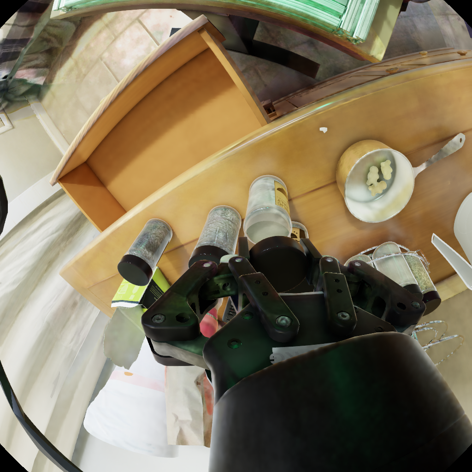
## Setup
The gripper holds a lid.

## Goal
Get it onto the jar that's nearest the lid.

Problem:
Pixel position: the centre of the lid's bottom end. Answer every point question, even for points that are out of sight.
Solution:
[275, 260]
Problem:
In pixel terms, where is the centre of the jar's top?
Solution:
[267, 230]
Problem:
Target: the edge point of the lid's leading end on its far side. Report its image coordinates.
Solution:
[275, 282]
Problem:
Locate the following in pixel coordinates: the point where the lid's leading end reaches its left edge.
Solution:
[245, 263]
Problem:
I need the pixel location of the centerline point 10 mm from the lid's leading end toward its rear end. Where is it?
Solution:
[277, 269]
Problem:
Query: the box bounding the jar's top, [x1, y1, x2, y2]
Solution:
[246, 213, 288, 246]
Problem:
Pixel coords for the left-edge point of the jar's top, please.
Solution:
[246, 230]
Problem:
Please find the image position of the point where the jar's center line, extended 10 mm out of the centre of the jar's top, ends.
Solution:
[267, 237]
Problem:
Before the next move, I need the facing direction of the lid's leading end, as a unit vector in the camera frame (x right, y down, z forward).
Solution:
[0.00, -0.54, 0.84]
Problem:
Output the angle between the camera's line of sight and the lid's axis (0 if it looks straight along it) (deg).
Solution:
40
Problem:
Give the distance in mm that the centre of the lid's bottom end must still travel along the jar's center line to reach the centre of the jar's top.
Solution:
38.5 mm
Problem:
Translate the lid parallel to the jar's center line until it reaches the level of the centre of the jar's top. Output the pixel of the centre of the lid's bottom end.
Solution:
[275, 229]
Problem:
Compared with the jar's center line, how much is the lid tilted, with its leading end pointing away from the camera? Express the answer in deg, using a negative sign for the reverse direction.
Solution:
+6
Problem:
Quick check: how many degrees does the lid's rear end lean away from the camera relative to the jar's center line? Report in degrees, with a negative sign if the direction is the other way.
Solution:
-6
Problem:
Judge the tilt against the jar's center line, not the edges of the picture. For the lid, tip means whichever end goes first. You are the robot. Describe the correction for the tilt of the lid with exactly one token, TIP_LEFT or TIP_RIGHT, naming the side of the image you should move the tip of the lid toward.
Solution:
TIP_RIGHT
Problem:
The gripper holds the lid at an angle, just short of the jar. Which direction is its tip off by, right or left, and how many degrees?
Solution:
Left, 8 degrees
